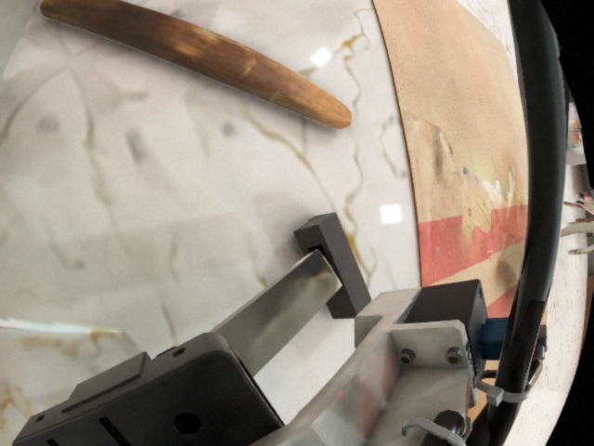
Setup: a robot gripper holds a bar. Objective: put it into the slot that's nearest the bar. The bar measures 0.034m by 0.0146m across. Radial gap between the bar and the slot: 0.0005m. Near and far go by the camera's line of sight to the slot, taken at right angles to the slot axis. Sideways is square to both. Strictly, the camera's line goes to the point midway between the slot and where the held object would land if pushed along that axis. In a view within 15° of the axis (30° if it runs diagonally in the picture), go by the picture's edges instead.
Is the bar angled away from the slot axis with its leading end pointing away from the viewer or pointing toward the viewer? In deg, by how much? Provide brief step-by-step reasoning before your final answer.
If it were straight, the bar would be seen about 44° from end-on
It's seen about 45° from end-on
Its back end leans 45 - 44 = 1° away from the viewer, so its leading end points toward the viewer
So: 1° toward
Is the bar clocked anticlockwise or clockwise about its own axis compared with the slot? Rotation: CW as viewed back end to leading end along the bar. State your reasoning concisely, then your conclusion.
Across its leading end, its midline runs from (313, 251) to (336, 287)
Matched to the slot, that would run from (316, 250) to (333, 288)
So it's rolled about 11° anticlockwise
So: anticlockwise
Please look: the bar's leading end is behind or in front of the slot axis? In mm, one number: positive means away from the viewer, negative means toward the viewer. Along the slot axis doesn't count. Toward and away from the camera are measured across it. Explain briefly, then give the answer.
Leading end at (324, 269), slot at (322, 264)
Gap along the axis ≈ 14.0 mm
Pushed straight in, it lands at (333, 261)
Its miss has a component of 10.2 px toward the viewer
Scale that way ≈ 0.9 px/mm
Offset = 10.2 / 0.9 = 11.3 mm
So: -11.3
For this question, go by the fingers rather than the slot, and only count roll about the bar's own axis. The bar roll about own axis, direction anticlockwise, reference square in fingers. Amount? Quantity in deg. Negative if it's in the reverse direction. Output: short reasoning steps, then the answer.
Across its leading end, its midline runs from (313, 251) to (336, 287)
Square in the fingers, that would run from (315, 250) to (333, 288)
So it's rolled about 10° anticlockwise
So: 10
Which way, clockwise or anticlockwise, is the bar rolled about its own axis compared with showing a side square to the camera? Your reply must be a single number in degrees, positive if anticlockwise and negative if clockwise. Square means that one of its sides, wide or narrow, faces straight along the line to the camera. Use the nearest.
-15
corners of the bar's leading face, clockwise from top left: (307, 254), (319, 248), (342, 285), (329, 289)
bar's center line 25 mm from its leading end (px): (306, 286)
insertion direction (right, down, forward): [0.57, -0.36, 0.74]
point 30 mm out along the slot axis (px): (302, 282)
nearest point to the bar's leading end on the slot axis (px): (313, 272)
